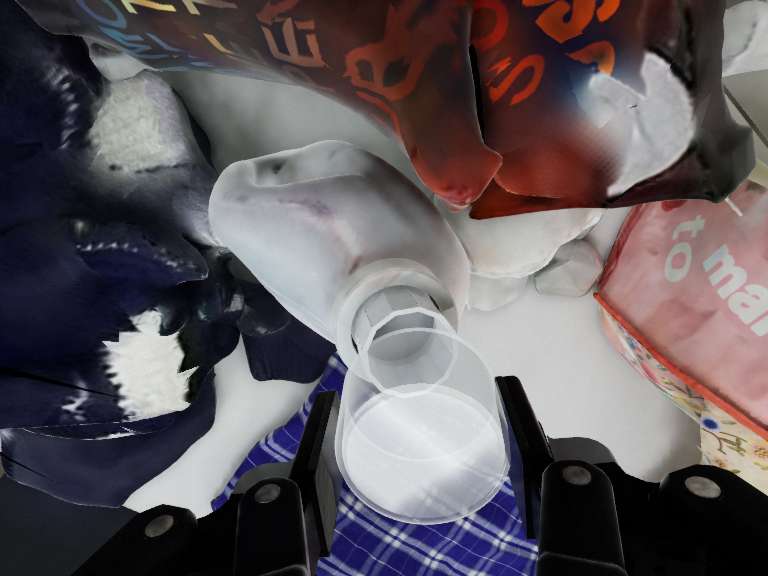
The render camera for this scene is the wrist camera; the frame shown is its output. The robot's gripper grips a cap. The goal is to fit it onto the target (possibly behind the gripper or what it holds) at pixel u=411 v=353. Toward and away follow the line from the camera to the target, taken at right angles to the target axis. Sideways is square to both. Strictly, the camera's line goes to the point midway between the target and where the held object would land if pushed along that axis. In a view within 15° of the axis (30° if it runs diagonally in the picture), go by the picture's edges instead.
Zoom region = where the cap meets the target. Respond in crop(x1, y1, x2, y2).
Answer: crop(250, 200, 620, 570)
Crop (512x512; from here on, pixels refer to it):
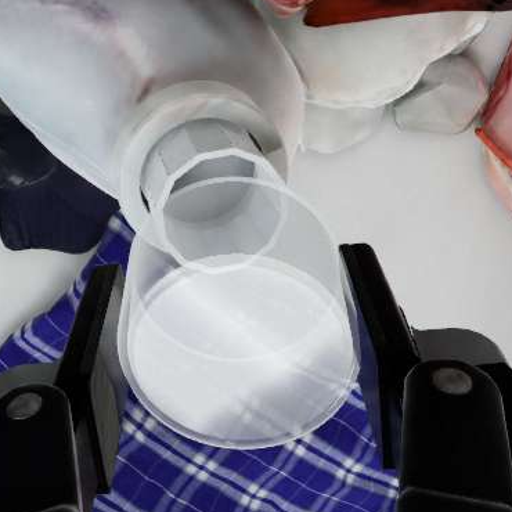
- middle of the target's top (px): [223, 213]
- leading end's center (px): [234, 274]
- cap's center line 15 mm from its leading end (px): [236, 317]
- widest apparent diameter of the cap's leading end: 214 px
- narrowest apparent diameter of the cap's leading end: 185 px
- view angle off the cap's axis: 33°
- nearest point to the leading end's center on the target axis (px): [273, 303]
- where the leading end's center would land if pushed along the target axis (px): [192, 188]

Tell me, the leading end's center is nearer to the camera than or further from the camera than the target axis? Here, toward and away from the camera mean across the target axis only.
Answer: nearer

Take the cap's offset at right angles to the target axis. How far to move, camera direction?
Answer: 12 mm away from the camera.

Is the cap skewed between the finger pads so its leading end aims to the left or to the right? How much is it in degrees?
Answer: 0°

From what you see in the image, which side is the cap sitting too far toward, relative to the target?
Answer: The left

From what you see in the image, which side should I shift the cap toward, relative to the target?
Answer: The right

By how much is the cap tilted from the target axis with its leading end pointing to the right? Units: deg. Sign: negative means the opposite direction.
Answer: 13

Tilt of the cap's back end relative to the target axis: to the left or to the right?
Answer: left
